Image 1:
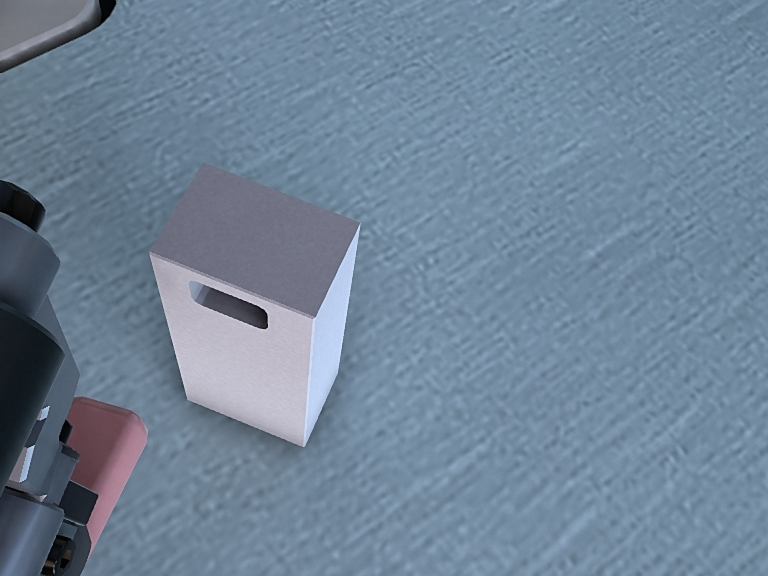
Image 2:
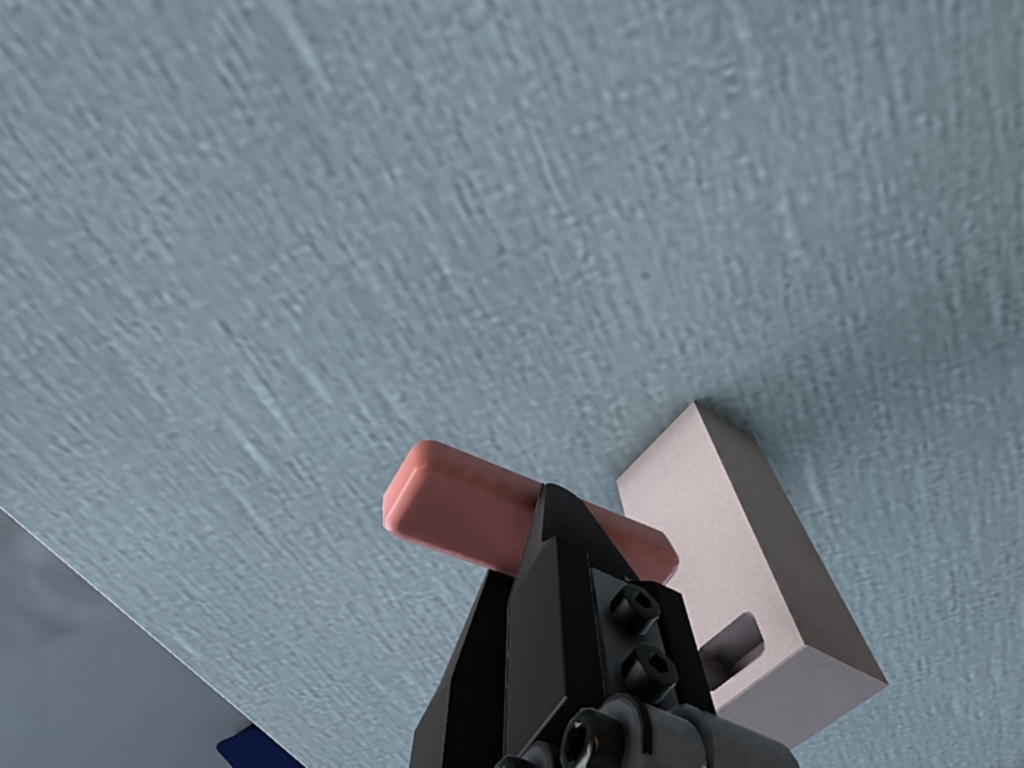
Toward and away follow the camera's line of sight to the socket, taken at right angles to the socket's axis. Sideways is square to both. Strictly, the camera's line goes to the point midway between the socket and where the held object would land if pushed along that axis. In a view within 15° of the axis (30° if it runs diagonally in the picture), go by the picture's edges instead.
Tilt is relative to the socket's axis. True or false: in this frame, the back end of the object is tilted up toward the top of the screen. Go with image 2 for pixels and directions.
False
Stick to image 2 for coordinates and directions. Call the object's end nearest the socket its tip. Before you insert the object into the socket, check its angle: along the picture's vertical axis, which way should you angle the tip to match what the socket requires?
Down
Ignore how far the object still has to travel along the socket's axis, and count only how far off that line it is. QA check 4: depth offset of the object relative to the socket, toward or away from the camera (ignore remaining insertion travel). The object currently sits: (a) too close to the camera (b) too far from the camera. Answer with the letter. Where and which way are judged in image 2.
a
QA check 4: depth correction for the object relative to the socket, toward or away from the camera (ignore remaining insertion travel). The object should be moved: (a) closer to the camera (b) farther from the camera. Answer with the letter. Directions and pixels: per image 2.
b
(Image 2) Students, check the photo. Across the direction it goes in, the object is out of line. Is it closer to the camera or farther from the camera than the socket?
Closer
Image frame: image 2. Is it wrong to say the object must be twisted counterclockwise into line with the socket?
Yes
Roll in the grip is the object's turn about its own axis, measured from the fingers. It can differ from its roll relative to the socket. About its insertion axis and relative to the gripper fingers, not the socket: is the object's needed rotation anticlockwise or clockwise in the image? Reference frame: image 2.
clockwise
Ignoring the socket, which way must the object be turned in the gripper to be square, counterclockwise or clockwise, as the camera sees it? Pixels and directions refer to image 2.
It must be turned clockwise in the gripper.
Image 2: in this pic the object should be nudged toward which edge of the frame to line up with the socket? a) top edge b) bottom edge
b
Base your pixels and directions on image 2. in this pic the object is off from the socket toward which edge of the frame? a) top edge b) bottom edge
a
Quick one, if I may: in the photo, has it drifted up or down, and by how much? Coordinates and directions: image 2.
Up, 7.4 mm
